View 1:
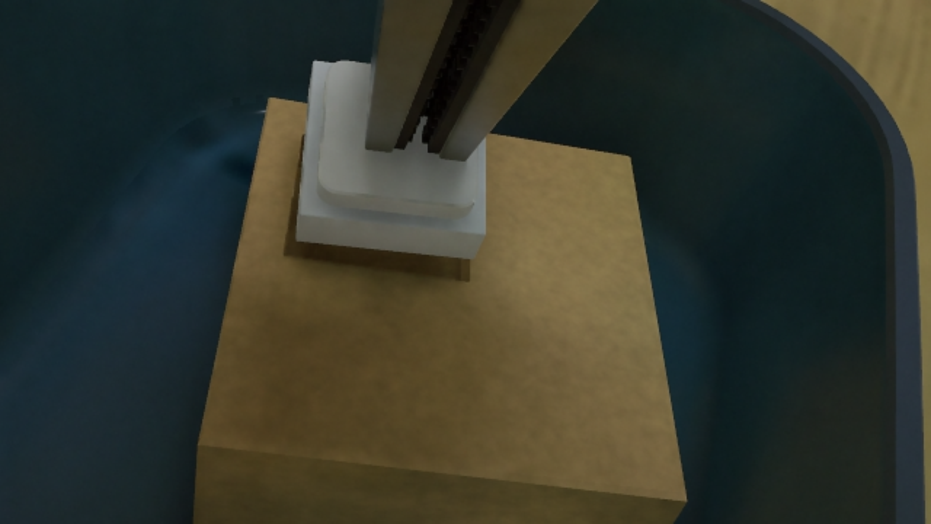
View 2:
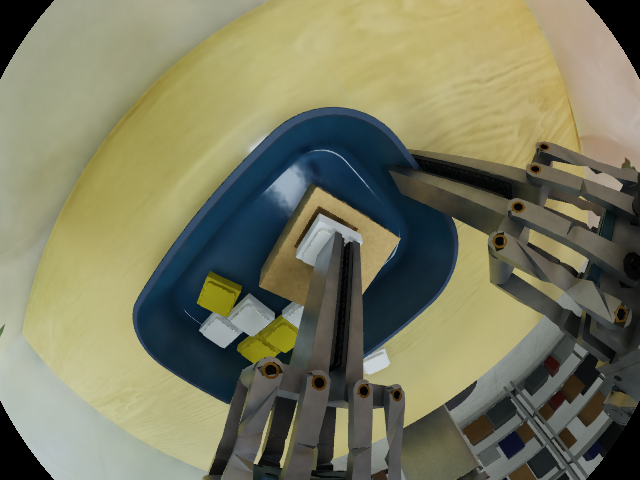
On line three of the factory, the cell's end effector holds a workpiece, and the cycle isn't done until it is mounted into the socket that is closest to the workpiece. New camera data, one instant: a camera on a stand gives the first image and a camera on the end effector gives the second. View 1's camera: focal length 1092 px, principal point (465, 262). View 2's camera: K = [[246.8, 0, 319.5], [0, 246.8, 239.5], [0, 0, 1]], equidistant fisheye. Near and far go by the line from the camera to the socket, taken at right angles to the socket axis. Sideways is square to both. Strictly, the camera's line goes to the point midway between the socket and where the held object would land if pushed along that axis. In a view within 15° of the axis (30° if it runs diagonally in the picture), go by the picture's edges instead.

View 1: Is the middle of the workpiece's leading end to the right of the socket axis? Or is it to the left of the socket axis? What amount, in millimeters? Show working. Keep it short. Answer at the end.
Leading end at (389, 173), socket at (382, 204)
Gap along the axis ≈ 7.8 mm
Pushed straight in, it lands at (382, 205)
Its miss has a component of 0.6 px right
Scale that way ≈ 5.45 px/mm
Offset = 0.6 / 5.45 = 0.1 mm
So: right, 0.1 mm
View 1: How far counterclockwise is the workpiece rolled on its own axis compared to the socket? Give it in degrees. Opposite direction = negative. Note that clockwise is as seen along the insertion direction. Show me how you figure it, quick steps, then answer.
Across its leading end, its midline runs from (302, 163) to (474, 183)
Matched to the socket, that would run from (302, 159) to (474, 187)
So it's rolled about 3° counterclockwise
So: 3
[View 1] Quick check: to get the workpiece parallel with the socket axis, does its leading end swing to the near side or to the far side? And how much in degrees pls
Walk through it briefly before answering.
If it were straight, the workpiece would be seen about 49° from end-on
It's seen about 32° from end-on
Its tail end leans 49 - 32 = 17° to the near side, so its leading end points to the far side
So: near side, 17 deg
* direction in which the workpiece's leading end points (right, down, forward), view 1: [-0.21, 0.44, 0.87]
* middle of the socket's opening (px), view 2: (326, 237)
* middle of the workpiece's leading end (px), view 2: (328, 241)
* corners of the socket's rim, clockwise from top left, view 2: (318, 205), (358, 228), (333, 266), (293, 246)
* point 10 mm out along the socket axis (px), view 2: (328, 242)
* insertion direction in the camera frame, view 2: [-0.15, -0.33, 0.93]
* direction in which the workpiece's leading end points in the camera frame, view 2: [0.01, -0.57, 0.82]
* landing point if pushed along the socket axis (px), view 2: (326, 237)
